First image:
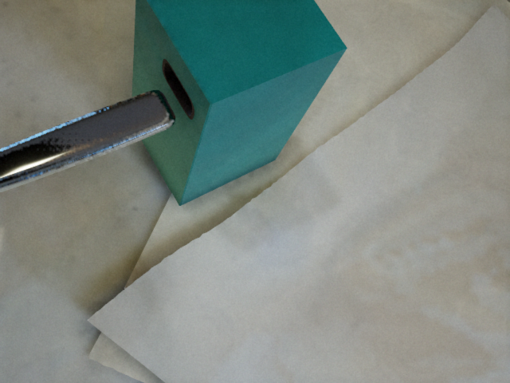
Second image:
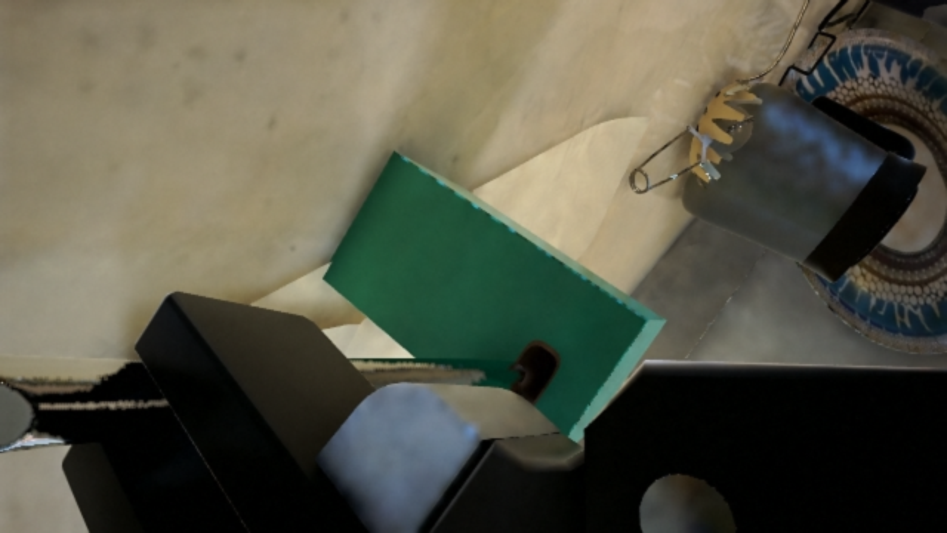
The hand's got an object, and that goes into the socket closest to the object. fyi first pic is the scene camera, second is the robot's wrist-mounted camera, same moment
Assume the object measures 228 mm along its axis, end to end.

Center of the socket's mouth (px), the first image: (177, 89)
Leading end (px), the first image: (169, 105)
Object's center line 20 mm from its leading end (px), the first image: (113, 127)
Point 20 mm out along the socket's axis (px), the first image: (123, 110)
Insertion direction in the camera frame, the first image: [0.83, -0.42, 0.37]
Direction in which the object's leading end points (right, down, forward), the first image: [0.87, -0.40, 0.29]
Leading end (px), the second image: (510, 386)
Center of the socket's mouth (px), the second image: (528, 378)
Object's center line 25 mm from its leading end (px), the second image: (470, 387)
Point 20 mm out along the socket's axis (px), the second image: (502, 385)
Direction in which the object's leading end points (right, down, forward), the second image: [0.43, 0.18, 0.88]
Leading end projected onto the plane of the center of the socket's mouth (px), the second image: (516, 384)
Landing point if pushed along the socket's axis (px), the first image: (182, 100)
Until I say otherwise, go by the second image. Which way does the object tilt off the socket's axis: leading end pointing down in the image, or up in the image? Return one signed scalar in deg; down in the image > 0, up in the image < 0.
+5.4
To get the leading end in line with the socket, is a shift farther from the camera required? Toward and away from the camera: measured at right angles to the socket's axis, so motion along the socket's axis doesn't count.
No
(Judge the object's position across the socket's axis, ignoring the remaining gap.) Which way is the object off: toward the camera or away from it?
Away from the camera, 3.9 mm.
